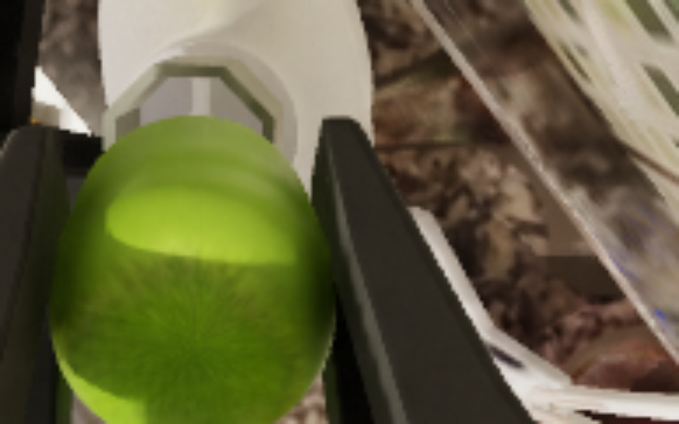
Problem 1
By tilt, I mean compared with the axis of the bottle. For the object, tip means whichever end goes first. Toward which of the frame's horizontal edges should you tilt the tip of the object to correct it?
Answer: Toward the bottom edge

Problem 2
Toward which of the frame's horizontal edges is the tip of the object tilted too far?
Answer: Toward the top edge

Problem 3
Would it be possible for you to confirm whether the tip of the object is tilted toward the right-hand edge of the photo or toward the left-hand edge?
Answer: It is tilted toward the left-hand edge.

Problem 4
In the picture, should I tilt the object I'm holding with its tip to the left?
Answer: No

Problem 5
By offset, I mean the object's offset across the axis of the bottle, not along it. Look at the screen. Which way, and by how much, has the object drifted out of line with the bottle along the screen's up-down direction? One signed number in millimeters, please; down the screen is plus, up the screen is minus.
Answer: +8 mm

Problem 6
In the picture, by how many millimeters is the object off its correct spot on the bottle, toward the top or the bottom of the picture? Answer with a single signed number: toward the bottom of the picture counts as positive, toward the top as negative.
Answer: +8 mm

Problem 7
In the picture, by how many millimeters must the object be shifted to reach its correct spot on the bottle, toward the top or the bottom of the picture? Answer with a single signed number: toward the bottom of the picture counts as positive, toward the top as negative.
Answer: -8 mm

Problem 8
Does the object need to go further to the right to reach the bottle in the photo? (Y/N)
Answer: N

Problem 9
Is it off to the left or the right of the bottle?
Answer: right

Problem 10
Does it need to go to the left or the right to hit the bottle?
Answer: left
